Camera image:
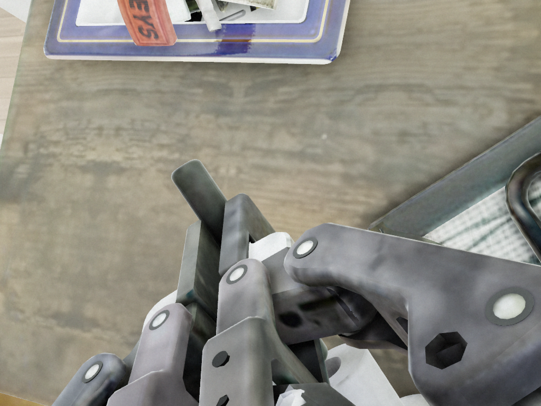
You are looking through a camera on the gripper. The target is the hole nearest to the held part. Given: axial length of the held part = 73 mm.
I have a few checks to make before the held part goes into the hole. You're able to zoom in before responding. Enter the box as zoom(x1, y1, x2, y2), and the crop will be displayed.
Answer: zoom(270, 306, 370, 406)
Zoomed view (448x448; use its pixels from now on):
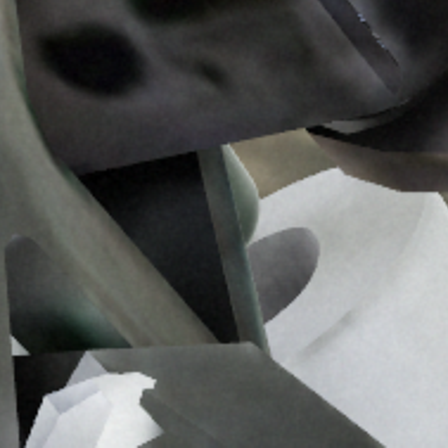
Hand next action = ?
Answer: Move the held part 0.8 mm to the right and 2.4 mm nearer to the camera. Then push it straight in.
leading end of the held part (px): (210, 253)
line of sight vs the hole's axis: 70°
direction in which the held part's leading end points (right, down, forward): [0.56, 0.83, 0.05]
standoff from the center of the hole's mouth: 2.6 mm
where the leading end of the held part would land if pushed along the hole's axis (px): (231, 285)
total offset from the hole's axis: 2.5 mm
